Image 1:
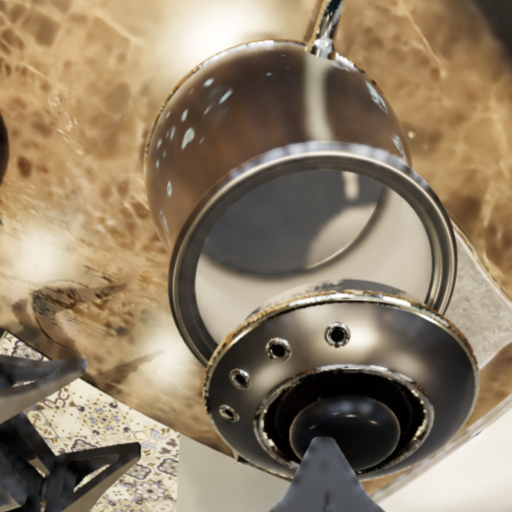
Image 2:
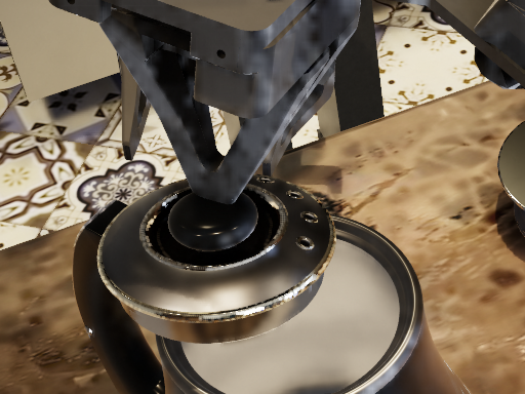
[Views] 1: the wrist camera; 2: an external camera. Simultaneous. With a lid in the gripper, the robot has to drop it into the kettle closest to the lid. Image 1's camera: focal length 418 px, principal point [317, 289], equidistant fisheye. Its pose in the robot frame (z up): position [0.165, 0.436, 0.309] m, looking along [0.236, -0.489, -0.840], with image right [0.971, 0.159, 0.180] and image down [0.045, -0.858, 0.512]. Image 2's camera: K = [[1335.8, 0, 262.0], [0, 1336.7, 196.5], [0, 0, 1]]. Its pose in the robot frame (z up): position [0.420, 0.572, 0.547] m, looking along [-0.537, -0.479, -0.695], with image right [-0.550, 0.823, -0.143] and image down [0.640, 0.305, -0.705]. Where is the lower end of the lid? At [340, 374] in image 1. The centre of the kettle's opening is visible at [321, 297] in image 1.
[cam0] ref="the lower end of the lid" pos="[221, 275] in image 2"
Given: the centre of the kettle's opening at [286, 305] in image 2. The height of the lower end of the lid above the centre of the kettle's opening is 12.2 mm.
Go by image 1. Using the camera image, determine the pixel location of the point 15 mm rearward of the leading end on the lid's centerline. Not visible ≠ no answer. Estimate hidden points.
[343, 411]
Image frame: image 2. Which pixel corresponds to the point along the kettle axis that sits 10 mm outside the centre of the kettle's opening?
[282, 286]
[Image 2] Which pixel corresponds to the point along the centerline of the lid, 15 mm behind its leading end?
[216, 240]
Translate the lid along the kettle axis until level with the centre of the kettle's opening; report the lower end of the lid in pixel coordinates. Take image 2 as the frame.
[226, 299]
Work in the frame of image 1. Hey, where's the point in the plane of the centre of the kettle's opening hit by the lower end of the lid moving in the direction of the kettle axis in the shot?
[332, 349]
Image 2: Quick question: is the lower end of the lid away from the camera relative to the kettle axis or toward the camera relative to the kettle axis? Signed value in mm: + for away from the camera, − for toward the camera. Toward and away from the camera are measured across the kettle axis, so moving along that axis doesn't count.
8.8
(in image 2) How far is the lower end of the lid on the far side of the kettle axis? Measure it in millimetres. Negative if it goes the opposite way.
8.8
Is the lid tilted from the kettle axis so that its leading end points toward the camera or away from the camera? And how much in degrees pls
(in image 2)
9° toward
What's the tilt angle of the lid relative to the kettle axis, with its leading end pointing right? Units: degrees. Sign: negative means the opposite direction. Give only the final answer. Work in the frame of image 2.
-4
